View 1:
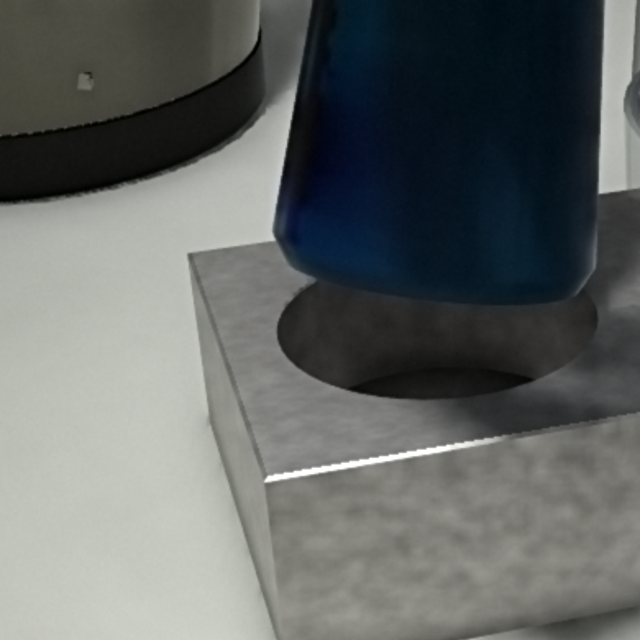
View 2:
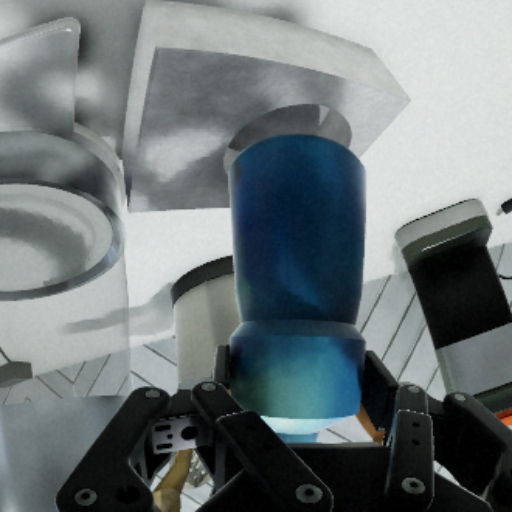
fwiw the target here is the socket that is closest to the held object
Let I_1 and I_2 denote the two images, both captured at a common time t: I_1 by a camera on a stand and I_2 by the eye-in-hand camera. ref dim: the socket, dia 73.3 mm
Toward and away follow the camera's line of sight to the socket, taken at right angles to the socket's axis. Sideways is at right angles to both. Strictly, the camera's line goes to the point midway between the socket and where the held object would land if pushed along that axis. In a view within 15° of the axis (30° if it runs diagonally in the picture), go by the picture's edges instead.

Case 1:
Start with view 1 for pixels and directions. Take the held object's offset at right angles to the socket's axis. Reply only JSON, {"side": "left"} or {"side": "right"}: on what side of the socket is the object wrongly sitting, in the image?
{"side": "left"}
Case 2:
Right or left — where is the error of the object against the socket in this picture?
Left
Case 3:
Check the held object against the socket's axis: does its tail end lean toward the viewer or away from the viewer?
Away
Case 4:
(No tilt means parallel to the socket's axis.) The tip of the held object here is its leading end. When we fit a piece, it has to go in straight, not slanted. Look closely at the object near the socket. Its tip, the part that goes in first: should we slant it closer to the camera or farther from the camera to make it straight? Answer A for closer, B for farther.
B
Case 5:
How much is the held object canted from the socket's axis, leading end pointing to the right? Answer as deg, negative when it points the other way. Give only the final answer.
-9
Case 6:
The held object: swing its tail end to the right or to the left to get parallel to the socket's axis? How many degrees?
9° left
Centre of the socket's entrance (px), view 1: (437, 320)
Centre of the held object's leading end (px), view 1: (432, 271)
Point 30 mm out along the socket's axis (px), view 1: (431, 198)
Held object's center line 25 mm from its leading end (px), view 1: (443, 160)
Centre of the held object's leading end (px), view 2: (297, 169)
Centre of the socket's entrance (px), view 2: (289, 152)
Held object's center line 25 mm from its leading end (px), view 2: (298, 211)
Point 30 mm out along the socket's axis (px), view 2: (307, 196)
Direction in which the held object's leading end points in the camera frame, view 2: [0.04, -0.99, 0.09]
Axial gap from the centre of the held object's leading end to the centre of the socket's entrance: 12 mm
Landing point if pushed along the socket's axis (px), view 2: (290, 153)
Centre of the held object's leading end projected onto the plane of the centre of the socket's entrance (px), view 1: (434, 320)
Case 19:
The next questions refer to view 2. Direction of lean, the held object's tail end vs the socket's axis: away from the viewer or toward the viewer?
Away
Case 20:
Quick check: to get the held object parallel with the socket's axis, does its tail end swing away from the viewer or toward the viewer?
Toward
